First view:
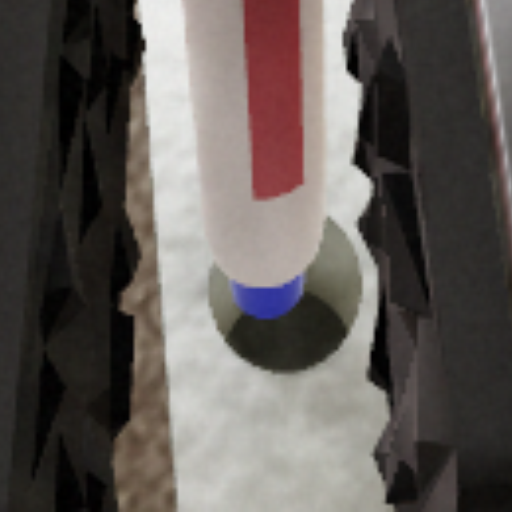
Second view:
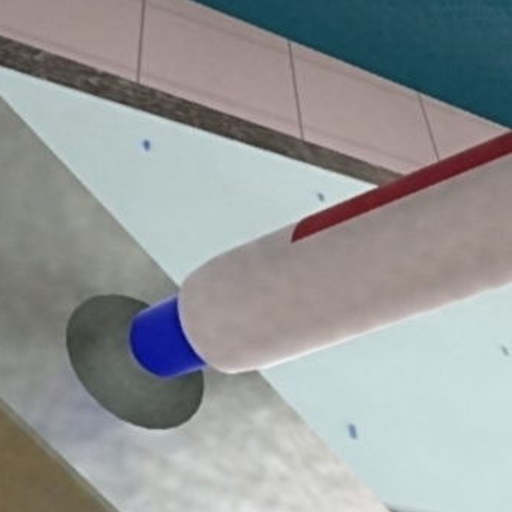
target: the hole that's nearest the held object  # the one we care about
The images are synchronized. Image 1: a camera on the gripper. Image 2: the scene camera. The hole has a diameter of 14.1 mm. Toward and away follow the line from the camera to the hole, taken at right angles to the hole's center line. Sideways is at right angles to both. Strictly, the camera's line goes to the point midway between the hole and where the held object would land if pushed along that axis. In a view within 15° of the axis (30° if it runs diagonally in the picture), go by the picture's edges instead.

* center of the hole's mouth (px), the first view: (285,284)
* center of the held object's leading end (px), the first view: (267,286)
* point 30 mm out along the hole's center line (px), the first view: (281,159)
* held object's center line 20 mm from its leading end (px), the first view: (261,149)
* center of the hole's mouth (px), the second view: (138,360)
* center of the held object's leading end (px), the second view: (153,345)
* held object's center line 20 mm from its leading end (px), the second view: (319,282)
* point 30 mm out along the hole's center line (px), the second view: (353,182)
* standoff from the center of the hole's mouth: 1 mm
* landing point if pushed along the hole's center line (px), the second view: (146,351)
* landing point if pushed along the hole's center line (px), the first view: (268,289)
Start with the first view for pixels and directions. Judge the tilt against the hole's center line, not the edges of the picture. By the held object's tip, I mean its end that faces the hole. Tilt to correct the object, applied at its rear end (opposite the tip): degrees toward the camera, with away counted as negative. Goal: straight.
14°
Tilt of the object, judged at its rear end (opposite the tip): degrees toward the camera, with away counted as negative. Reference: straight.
-14°
